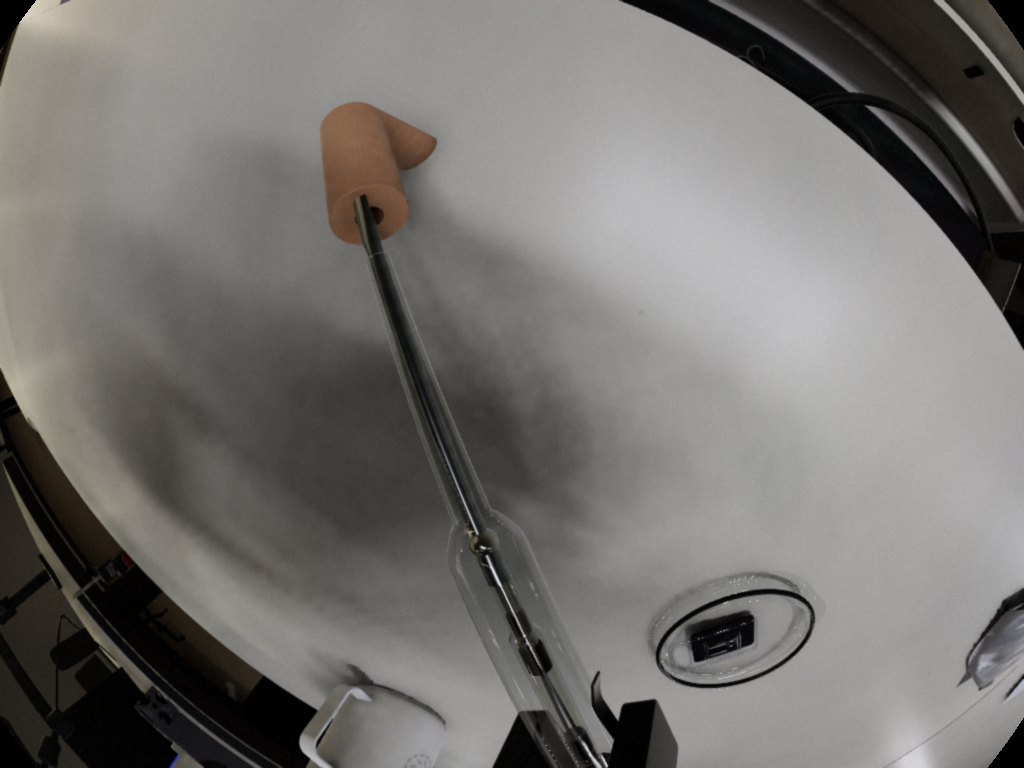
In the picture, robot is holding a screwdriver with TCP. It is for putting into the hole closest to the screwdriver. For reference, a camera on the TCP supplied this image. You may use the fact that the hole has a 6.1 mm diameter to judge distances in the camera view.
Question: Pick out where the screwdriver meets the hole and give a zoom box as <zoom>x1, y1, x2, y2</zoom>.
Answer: <zoom>240, 80, 480, 320</zoom>
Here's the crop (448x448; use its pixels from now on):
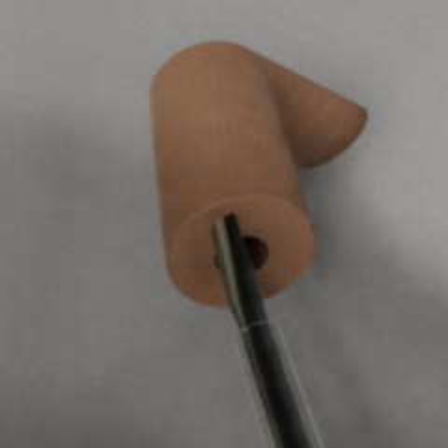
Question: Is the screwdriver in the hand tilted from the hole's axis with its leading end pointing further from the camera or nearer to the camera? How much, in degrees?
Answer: 14 deg nearer
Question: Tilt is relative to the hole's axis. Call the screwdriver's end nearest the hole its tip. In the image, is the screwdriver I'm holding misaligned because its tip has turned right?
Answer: No
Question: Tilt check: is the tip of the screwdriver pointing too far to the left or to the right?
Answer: left
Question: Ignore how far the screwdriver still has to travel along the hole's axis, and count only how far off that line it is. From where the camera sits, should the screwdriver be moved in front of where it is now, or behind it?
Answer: behind
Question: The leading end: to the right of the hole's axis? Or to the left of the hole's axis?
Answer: left
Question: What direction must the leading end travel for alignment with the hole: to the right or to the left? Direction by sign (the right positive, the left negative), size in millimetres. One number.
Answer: 1.3
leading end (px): [221, 219]
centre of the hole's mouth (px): [241, 256]
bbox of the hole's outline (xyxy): [214, 236, 268, 276]
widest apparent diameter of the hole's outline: 56 px
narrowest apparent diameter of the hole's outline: 38 px
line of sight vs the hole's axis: 45 deg
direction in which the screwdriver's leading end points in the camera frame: [-0.36, -0.93, 0.05]
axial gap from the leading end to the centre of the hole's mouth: 1.5 mm
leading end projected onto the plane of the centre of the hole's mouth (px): [219, 210]
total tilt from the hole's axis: 15 deg
